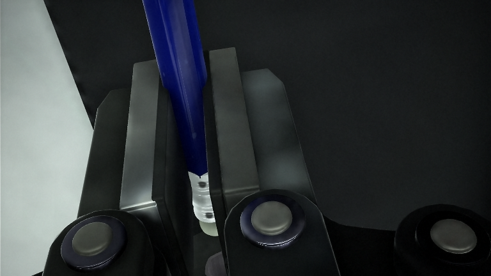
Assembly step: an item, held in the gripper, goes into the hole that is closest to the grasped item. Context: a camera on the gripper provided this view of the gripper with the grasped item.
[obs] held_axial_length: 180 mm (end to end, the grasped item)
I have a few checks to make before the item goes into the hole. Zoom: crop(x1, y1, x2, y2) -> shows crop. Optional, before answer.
crop(120, 66, 330, 276)
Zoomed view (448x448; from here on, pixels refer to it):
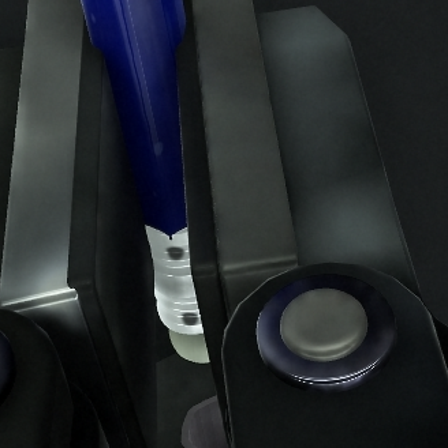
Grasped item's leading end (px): (207, 350)
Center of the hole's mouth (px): (228, 425)
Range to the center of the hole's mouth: 12.6 cm
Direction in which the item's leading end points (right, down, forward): [0.12, 0.80, 0.59]
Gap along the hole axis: 13 mm
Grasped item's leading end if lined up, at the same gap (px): (208, 327)
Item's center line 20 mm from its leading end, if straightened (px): (169, 169)

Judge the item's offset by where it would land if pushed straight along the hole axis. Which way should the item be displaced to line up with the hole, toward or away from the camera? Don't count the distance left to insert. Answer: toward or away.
away

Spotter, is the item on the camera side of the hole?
Yes

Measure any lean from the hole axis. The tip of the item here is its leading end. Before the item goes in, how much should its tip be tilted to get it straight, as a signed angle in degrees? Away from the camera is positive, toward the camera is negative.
-5°

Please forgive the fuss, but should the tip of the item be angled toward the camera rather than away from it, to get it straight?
Yes

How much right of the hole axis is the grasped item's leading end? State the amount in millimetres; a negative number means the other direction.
-1
